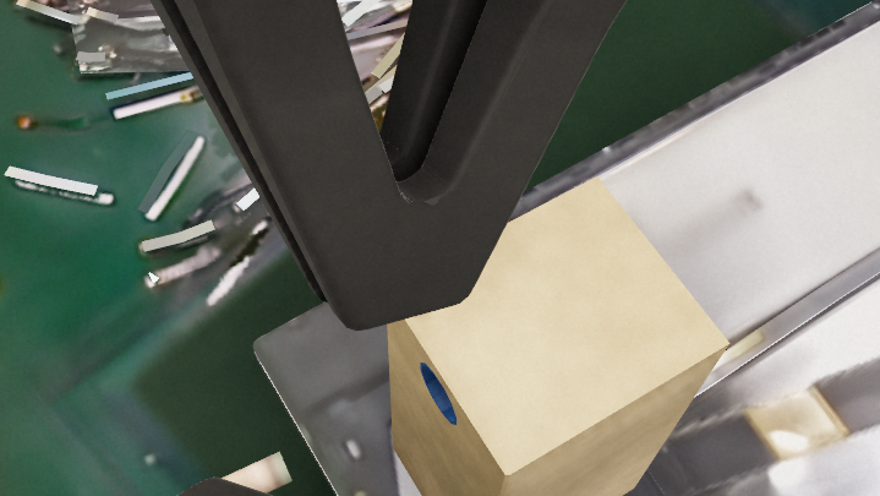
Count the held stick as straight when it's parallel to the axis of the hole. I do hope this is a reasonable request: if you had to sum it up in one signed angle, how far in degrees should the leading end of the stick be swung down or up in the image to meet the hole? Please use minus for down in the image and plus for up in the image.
+4°
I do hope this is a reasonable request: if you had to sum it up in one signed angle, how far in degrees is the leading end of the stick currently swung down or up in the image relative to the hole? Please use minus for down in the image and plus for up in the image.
-4°
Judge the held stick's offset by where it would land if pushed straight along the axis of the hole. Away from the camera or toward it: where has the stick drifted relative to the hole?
Toward it
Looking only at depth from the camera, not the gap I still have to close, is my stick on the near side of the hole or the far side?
It's on the near side.
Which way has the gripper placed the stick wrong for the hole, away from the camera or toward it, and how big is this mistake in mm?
Toward the camera, 2 mm.
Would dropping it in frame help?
Yes
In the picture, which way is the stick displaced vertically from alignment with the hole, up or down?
Up
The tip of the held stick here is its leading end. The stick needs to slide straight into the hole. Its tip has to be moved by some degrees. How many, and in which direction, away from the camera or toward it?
4 degrees, away from the camera.
